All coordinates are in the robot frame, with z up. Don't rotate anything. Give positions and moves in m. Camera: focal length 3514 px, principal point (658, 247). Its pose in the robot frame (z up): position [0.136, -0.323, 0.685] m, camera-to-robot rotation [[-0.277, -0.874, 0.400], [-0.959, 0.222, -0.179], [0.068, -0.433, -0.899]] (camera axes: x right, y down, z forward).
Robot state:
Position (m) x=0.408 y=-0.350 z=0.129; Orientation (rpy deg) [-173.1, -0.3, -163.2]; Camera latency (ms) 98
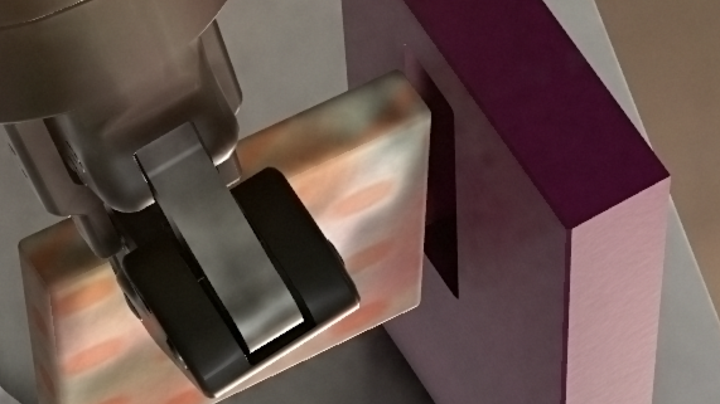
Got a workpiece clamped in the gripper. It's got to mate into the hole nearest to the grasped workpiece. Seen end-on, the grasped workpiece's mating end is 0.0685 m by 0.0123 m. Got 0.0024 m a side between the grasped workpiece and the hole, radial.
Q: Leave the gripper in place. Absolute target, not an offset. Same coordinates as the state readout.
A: x=0.408 y=-0.350 z=0.129
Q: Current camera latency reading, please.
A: 98 ms
